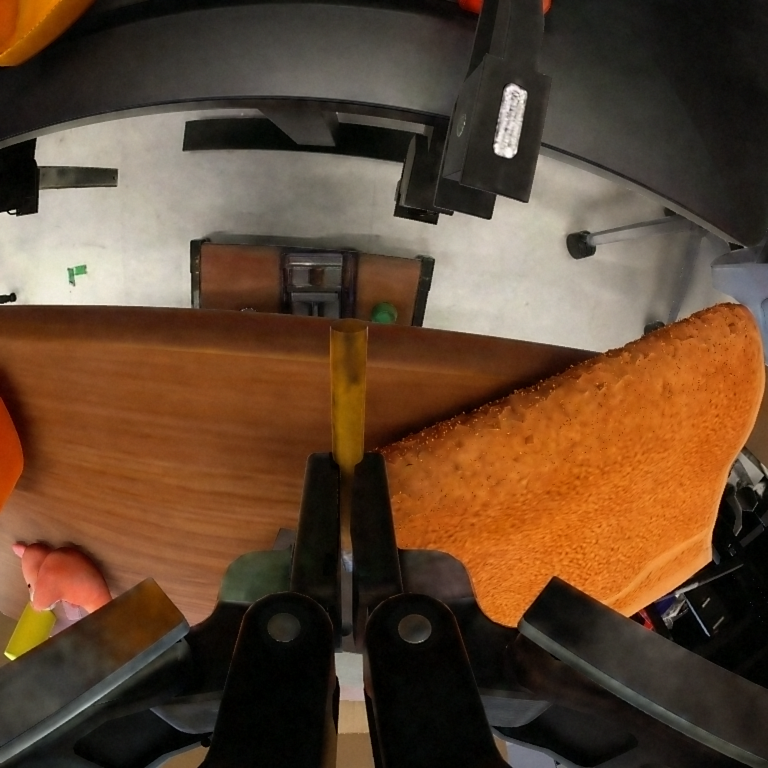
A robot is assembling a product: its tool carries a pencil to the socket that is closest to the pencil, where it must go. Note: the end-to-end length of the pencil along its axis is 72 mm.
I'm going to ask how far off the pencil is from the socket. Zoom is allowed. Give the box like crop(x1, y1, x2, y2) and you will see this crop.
crop(240, 490, 440, 690)
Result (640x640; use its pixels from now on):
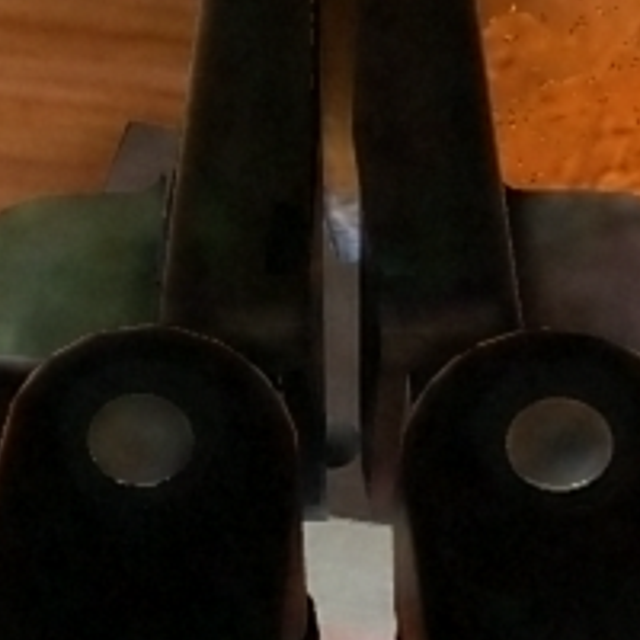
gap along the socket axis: 3.32 cm
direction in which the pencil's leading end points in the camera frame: [-0.05, 0.86, 0.51]
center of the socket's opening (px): [328, 441]

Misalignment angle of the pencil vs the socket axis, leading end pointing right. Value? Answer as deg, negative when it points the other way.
4

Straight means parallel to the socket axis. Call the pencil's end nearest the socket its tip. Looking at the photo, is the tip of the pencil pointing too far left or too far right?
It's pointing too far right.
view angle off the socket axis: 27°
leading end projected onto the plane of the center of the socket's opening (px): [330, 414]

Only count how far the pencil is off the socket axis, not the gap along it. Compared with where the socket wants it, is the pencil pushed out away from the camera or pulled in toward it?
Pushed out

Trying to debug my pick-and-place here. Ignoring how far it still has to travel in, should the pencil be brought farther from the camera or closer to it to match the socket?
Closer

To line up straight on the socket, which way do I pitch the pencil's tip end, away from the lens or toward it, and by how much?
Toward the lens, 4°
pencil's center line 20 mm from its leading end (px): [346, 110]
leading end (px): [349, 246]
